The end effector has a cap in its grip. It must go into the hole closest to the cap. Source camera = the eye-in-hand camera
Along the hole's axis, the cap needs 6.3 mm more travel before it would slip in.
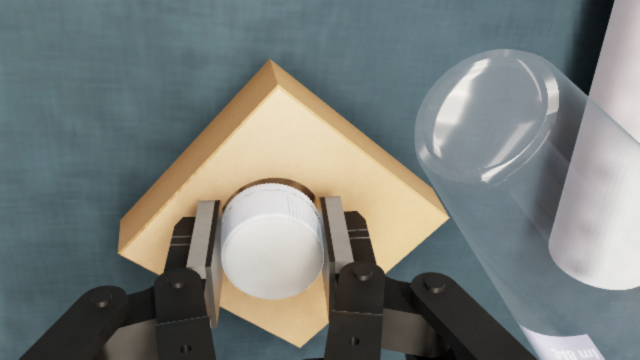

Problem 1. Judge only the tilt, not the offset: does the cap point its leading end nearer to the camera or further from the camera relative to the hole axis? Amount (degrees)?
8° further

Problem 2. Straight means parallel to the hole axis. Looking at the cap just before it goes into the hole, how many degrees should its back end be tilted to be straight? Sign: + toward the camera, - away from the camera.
-8°

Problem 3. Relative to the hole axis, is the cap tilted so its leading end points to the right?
yes

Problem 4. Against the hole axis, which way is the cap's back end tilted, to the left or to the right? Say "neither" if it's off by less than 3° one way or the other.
left

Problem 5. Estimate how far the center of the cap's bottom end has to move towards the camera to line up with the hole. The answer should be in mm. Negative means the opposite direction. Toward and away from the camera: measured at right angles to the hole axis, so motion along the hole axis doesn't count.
-2
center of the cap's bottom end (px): (271,226)
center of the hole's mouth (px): (270,220)
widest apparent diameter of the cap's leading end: 100 px
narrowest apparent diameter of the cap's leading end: 85 px
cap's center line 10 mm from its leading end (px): (271,243)
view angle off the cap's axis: 32°
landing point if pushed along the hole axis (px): (268,214)
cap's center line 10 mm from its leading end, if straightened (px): (275,246)
